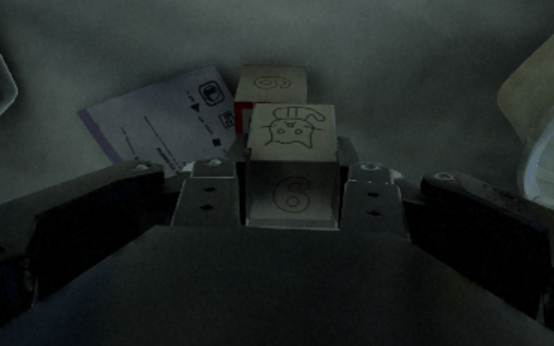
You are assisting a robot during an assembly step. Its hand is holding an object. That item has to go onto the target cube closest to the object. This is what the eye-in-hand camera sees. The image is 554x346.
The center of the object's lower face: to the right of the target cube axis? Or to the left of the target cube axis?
right
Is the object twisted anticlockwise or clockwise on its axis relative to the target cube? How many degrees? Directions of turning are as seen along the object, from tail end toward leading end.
anticlockwise, 1.0°
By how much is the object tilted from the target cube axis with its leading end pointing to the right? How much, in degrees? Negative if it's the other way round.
-0.6
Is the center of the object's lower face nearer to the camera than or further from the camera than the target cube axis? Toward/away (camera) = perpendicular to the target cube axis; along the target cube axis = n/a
nearer
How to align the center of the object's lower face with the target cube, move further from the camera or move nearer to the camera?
further
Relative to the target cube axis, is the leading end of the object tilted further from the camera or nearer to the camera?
nearer
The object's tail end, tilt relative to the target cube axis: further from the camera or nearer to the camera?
further
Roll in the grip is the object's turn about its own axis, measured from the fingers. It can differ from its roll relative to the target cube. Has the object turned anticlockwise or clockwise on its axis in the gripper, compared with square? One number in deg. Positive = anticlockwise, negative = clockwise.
0.9
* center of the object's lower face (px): (293,133)
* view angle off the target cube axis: 37.0°
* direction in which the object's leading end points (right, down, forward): [0.02, -0.61, 0.79]
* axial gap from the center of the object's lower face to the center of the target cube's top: 9 mm
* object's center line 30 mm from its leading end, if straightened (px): (291,187)
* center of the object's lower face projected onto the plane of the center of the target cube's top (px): (294,120)
